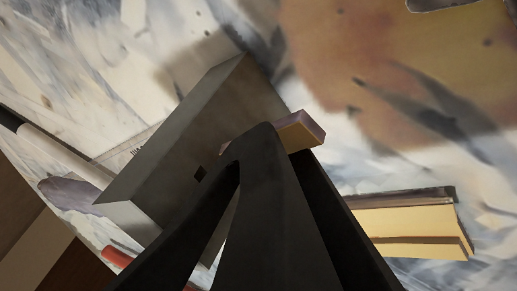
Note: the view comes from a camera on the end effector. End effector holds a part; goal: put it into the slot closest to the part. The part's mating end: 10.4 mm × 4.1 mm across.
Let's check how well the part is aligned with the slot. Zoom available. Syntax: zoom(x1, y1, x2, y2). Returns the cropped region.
zoom(160, 50, 340, 230)
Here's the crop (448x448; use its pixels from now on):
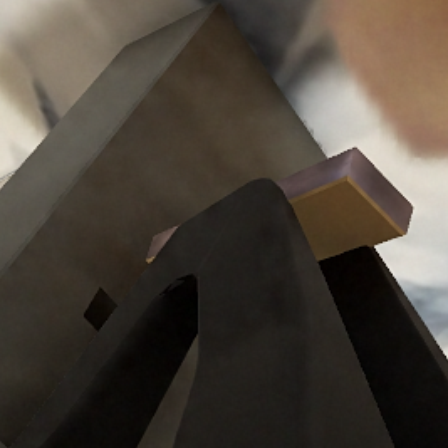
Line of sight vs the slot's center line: 39°
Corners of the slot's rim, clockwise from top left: (100,286), (153,344), (136,372), (81,314)
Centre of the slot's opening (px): (118,329)

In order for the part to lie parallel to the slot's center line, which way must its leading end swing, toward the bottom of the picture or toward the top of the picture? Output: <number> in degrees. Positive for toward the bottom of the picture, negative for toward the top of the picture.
-6

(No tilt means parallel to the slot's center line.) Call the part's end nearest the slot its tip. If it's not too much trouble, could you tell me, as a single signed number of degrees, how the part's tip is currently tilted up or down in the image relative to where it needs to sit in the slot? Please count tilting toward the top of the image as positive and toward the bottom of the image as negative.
-6°
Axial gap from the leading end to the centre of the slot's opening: 3.9 mm

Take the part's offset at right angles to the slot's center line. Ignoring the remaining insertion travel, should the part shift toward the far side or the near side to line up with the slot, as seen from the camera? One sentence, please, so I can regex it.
It should shift toward the near side.

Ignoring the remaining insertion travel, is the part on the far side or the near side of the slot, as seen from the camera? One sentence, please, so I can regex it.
It is on the far side.
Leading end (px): (171,273)
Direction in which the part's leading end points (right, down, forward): [-0.70, 0.26, 0.66]
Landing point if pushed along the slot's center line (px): (151,277)

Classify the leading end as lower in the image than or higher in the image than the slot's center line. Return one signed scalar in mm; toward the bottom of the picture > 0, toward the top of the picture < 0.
-6.0

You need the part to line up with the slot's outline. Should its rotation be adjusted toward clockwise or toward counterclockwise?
It should be adjusted toward clockwise.

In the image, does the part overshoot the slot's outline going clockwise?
No.

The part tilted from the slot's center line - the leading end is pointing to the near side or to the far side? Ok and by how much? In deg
0°
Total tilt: 6°
